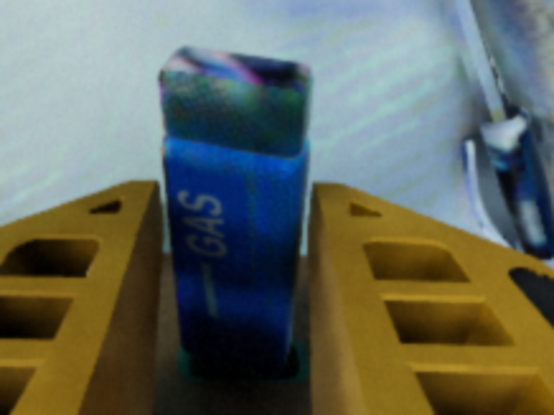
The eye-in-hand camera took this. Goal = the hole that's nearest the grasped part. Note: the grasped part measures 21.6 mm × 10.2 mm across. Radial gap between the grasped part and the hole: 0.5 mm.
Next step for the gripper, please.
Tilt the grasped part's rear end 17° away from the camera, pivoting on its leading end. Roll it 18° counterclockwise, as seen from its rear end. Move the grasped part 2 mm right. Then push it straight in.

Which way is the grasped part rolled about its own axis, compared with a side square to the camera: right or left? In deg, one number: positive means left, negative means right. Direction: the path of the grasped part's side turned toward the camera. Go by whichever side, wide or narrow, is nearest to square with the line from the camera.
16

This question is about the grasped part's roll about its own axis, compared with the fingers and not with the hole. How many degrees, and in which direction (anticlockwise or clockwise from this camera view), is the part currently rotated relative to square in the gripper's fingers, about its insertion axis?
15°, clockwise

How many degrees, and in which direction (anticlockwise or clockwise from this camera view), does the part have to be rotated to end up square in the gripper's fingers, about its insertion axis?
15°, anticlockwise
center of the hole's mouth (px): [242, 358]
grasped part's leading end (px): [235, 349]
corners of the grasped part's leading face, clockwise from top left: [194, 316], [290, 342], [279, 385], [179, 356]
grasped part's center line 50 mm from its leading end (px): [235, 161]
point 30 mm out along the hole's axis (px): [247, 227]
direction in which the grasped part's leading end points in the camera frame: [0.01, 0.81, 0.59]
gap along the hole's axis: 2 mm
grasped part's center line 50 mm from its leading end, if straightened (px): [242, 115]
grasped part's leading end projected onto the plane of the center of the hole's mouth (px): [234, 356]
